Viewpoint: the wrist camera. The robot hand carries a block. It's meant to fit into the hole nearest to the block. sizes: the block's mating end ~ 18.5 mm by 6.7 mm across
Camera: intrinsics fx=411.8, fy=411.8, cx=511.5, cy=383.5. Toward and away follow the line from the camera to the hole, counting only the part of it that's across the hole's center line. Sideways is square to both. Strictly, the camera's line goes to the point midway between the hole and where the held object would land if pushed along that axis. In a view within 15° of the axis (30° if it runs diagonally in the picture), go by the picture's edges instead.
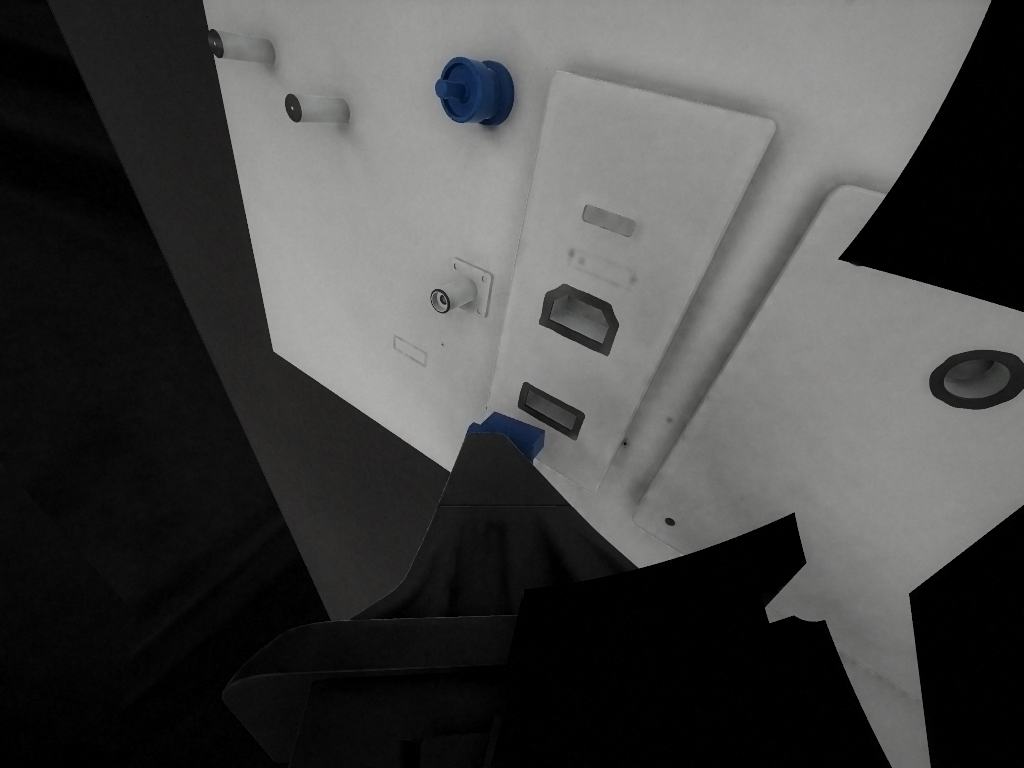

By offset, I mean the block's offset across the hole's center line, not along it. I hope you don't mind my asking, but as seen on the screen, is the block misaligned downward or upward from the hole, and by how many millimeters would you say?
Upward, 2.9 mm

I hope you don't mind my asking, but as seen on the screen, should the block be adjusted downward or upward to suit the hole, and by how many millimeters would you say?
Downward, 2.9 mm

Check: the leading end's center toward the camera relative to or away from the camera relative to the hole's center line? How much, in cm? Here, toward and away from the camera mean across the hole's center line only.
away, 0.03 cm

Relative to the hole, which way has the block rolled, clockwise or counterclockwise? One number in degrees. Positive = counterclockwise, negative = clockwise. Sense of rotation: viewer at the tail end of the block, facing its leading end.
11

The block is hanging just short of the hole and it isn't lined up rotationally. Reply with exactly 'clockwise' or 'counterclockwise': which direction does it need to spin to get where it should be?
clockwise

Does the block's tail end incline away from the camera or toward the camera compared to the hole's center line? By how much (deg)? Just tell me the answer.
0°

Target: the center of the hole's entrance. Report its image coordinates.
(549, 410)

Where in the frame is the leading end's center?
(518, 428)

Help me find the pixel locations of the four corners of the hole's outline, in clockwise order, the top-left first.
(528, 389), (577, 416), (571, 432), (523, 405)

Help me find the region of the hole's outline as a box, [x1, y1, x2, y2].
[523, 389, 577, 432]

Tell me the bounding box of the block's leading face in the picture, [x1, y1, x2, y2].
[494, 411, 545, 446]

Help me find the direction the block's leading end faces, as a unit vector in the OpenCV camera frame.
[0.51, -0.45, 0.73]

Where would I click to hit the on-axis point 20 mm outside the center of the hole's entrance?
(519, 441)

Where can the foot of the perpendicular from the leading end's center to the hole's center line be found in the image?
(525, 434)

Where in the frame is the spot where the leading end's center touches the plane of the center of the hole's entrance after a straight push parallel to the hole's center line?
(543, 405)

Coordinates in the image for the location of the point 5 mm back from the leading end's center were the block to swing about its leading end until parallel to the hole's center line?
(510, 436)
